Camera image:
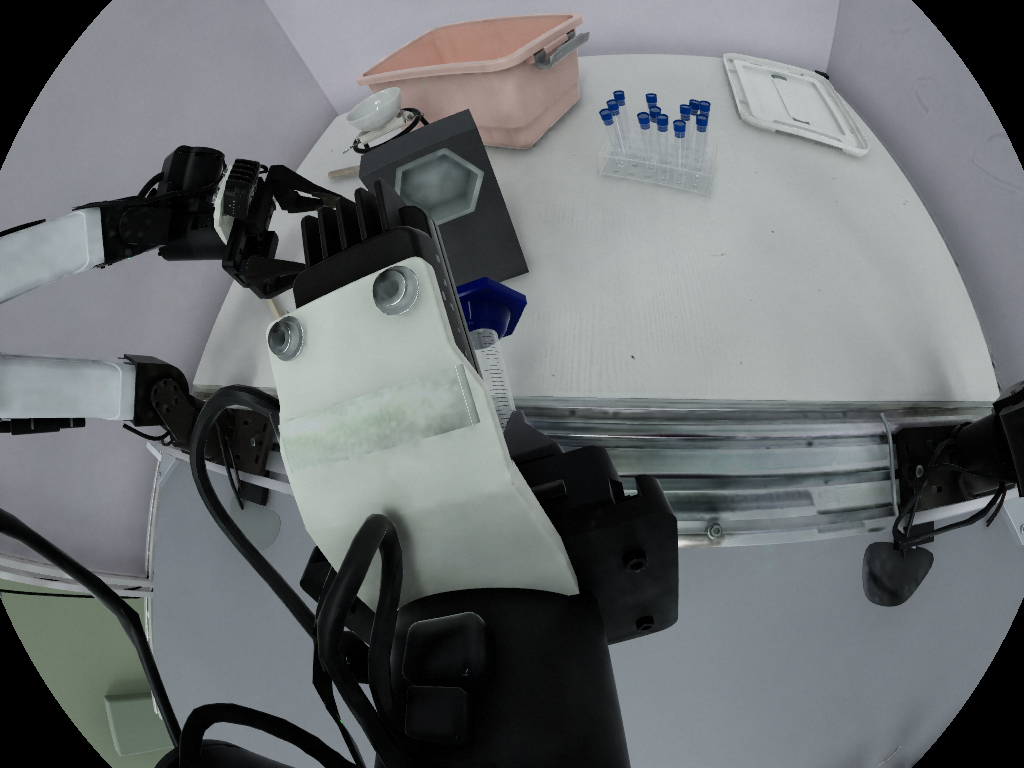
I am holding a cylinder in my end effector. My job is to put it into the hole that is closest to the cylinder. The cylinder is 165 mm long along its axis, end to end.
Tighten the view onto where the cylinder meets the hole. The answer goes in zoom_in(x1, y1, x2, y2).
zoom_in(300, 160, 660, 520)
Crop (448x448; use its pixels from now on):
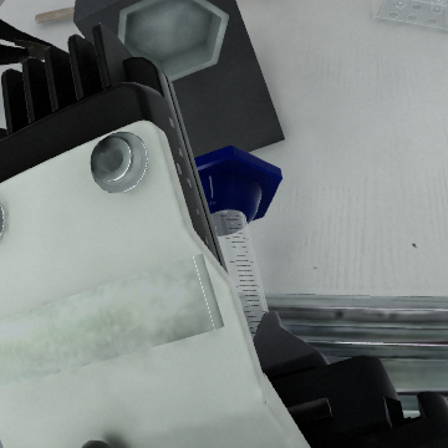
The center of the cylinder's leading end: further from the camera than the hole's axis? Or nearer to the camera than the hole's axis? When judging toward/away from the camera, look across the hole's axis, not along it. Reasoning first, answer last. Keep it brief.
Leading end at (216, 190), hole at (171, 37)
Gap along the axis ≈ 118.3 mm
Pushed straight in, it lands at (182, 39)
Its miss has a component of 3.8 px further from the camera
Scale that way ≈ 1.33 px/mm
Offset = 3.8 / 1.33 = 2.9 mm
So: Further
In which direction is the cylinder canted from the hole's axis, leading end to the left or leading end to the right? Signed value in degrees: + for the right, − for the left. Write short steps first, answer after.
Leading end at (216, 190)
30 mm back along its center line: (229, 248)
If it were straight, that would be at (230, 247)
The difference has a component of 1.3 px to the left
At about 2.45 px/mm, that's 1.3 / 2.45 = 0.5 mm
Its back end leans asin(0.5 / 30) = 1° that way, so its leading end points to the right
So: 1
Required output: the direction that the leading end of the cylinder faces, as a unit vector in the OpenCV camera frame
[-0.22, -0.89, 0.40]
